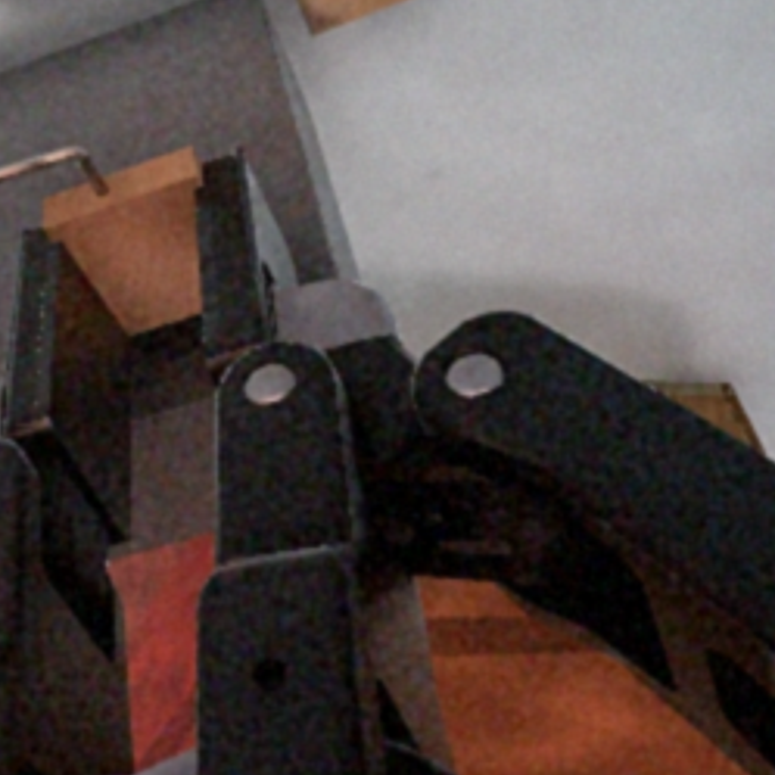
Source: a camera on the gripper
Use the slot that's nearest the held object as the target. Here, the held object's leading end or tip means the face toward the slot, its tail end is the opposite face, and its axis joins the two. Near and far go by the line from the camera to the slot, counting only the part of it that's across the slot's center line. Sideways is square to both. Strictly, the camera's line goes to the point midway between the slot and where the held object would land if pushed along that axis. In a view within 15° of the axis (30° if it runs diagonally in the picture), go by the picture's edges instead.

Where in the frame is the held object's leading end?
(189, 300)

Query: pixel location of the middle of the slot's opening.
(200, 323)

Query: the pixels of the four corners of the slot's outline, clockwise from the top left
(117, 322), (276, 271), (289, 324), (123, 376)

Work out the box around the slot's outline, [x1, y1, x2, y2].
[117, 271, 289, 376]

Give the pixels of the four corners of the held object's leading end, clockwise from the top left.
(119, 307), (256, 262), (262, 292), (121, 338)

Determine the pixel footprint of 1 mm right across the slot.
7.2

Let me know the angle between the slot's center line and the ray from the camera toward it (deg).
36

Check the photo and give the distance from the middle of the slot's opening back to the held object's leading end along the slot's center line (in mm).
3

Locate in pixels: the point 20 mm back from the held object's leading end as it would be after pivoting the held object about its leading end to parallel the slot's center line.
(136, 218)

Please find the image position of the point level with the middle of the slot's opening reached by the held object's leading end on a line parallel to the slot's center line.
(197, 313)

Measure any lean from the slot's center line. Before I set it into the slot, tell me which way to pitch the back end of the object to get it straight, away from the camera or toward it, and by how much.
Toward the camera by 5°

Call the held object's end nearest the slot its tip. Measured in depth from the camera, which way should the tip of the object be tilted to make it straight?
Away from the camera

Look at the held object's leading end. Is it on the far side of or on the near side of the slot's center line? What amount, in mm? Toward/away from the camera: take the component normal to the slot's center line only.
2 mm to the far side

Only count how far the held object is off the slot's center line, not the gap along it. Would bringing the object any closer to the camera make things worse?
No
